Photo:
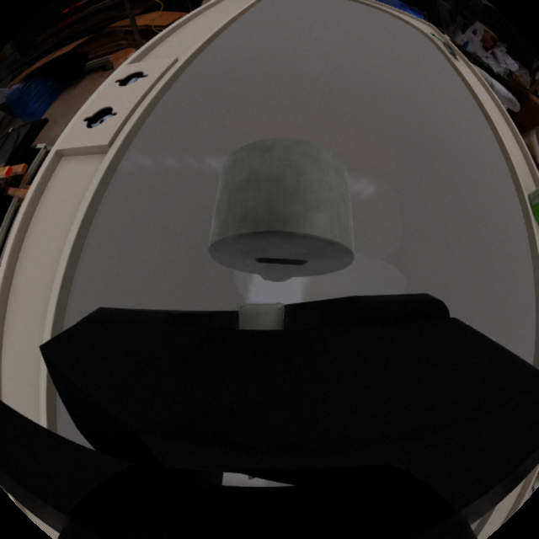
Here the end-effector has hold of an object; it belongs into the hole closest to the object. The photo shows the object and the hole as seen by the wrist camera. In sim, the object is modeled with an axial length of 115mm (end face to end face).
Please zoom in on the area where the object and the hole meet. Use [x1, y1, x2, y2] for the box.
[150, 230, 320, 400]
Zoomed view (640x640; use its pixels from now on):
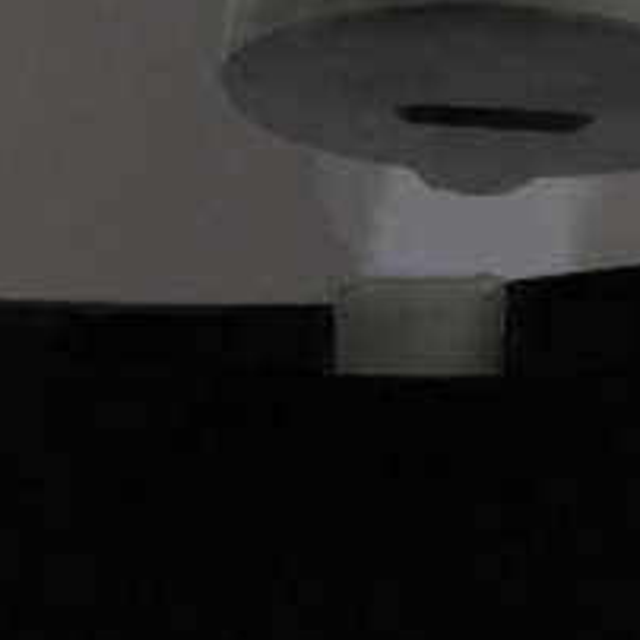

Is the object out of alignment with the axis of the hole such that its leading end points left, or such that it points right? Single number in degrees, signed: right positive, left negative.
-3

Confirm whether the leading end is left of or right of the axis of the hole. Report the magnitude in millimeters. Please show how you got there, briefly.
Leading end at (416, 272), hole at (493, 118)
Gap along the axis ≈ 20.4 mm
Pushed straight in, it lands at (426, 114)
Its miss has a component of 67.0 px left
Scale that way ≈ 7.78 px/mm
Offset = 67.0 / 7.78 = 8.6 mm
Answer: 8.6 mm left

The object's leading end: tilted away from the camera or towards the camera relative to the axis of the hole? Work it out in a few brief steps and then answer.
If it were straight, the object would be seen about 84° from end-on
It's seen about 95° from end-on
Its rear end leans 95 - 84 = 11° away from the camera, so its leading end points towards the camera
Answer: towards
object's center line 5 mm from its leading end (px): (416, 312)
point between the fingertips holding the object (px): (419, 343)
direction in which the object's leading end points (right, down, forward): [0.00, -1.00, 0.05]
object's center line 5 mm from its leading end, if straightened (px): (414, 312)
